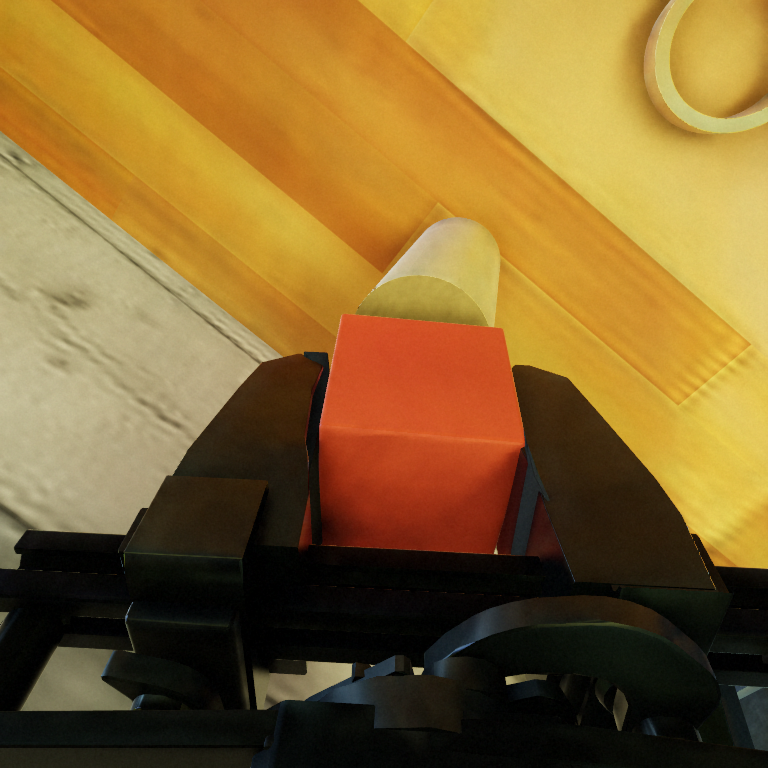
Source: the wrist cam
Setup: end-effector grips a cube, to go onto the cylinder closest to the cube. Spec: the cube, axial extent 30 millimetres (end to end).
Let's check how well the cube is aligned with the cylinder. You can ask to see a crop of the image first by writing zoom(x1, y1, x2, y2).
zoom(250, 180, 610, 540)
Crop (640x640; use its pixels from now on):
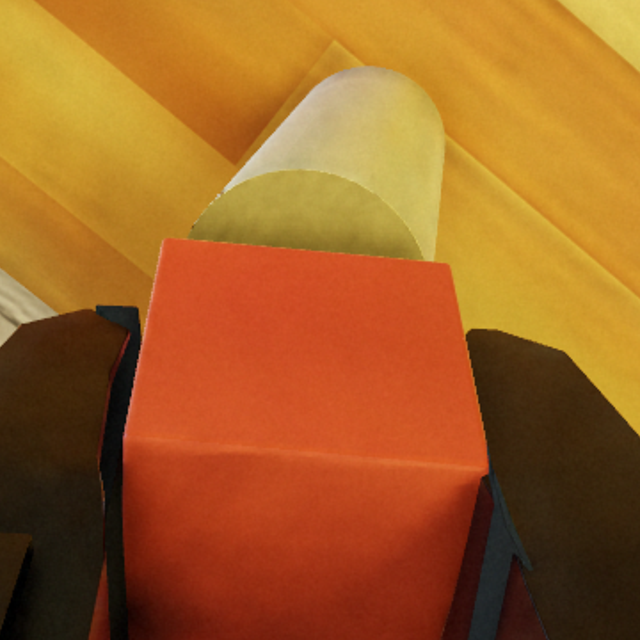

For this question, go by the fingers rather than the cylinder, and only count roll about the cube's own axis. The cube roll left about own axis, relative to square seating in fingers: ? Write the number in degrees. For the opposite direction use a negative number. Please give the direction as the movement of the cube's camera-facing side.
-3.1

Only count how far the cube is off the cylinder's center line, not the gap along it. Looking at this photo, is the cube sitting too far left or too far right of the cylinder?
It's sitting too far right.

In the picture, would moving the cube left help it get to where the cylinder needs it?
Yes

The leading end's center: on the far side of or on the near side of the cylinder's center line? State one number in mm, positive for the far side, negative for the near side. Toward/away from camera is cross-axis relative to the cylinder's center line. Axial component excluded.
4.6

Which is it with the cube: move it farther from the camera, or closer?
Move it closer to the camera, 4.6 mm.

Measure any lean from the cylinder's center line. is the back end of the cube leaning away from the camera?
yes

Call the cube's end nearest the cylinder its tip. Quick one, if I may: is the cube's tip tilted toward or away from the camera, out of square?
Toward

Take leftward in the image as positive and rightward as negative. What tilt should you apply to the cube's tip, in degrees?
-12.5°

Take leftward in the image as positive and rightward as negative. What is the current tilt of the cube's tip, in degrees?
12.5°

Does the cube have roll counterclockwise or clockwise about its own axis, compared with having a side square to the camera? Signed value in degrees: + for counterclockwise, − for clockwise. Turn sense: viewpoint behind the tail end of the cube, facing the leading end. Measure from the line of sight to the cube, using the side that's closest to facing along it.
-5.6

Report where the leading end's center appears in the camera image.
(291, 363)

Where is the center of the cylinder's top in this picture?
(300, 295)

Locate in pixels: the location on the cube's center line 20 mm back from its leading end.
(290, 491)

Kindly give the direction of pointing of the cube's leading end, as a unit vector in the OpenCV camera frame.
[0.05, -0.60, 0.80]

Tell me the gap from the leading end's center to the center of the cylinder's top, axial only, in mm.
8.0

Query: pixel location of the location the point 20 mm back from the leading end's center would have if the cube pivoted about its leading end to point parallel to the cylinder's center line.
(259, 446)
